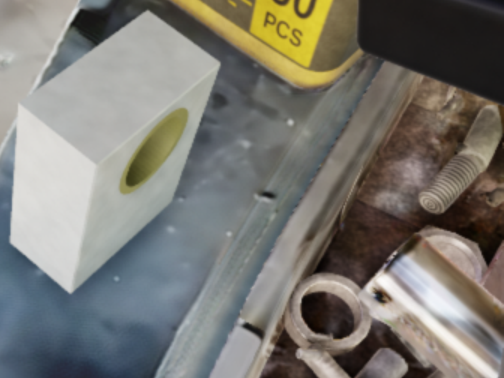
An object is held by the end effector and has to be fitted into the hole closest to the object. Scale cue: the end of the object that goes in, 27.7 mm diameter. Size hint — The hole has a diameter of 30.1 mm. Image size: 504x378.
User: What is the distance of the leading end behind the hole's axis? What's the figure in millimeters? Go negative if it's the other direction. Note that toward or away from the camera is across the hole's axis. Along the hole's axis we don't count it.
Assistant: -3
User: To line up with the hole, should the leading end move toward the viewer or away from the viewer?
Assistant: away
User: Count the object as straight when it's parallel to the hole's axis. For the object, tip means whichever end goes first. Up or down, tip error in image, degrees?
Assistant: Up 3°
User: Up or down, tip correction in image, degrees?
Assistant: Down 3°
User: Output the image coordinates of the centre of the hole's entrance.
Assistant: [154, 152]
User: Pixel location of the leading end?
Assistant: [385, 264]
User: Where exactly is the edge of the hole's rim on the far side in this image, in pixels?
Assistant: [164, 158]
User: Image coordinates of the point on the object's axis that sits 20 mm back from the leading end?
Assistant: [436, 306]
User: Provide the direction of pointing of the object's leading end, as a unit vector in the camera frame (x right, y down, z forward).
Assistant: [-0.72, -0.67, 0.20]
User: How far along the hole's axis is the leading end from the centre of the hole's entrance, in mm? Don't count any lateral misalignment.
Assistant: 84 mm
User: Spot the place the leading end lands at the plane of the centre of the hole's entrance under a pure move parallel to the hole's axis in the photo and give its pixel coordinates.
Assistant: [181, 110]
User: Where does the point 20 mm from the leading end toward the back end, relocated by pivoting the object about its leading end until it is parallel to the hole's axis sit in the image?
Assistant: [438, 303]
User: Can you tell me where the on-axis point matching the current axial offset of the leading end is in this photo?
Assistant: [351, 304]
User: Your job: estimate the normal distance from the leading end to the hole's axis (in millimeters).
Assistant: 17
